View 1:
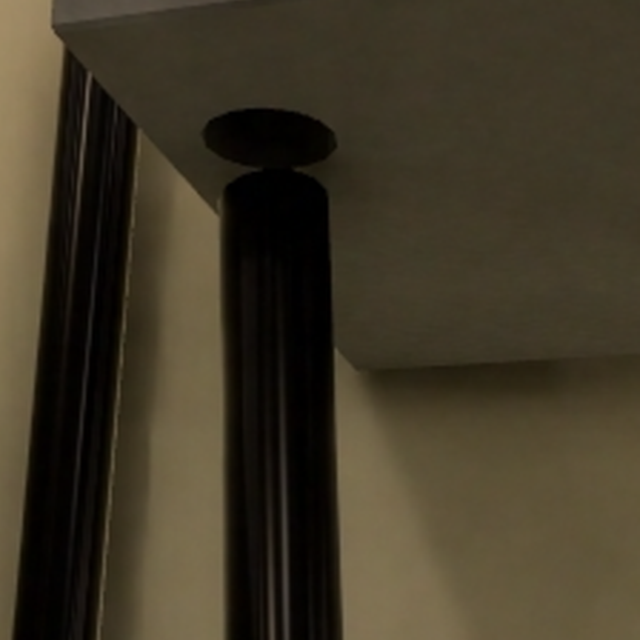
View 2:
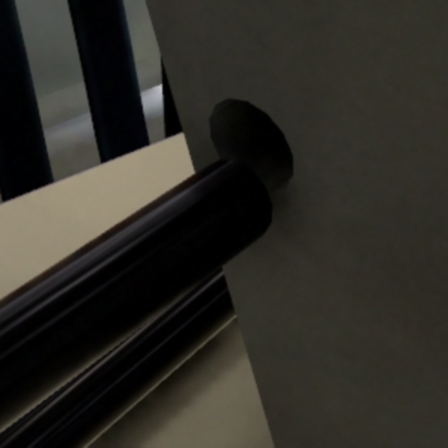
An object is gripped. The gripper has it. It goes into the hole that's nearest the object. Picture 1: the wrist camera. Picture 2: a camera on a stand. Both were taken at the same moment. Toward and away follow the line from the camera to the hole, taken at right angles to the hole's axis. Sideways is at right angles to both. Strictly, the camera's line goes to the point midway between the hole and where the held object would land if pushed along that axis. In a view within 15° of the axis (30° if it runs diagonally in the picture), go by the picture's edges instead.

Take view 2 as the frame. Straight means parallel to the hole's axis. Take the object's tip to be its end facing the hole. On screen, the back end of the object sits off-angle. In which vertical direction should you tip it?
Down
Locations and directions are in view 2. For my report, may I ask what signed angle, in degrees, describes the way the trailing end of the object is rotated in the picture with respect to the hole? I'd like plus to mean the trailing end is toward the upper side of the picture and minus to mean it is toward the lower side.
+3°
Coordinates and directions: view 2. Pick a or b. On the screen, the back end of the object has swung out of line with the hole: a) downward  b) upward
b
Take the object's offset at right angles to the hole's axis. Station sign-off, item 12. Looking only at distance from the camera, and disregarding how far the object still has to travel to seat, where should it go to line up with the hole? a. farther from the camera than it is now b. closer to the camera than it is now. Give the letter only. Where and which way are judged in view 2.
b
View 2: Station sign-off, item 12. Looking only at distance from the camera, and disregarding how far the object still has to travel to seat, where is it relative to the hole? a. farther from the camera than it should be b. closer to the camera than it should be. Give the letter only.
a
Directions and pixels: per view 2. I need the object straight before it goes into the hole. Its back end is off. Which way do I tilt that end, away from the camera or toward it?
Away from the camera.
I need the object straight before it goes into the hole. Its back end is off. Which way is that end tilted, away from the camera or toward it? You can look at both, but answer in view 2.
Toward the camera.
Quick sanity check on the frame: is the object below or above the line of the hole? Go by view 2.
Below
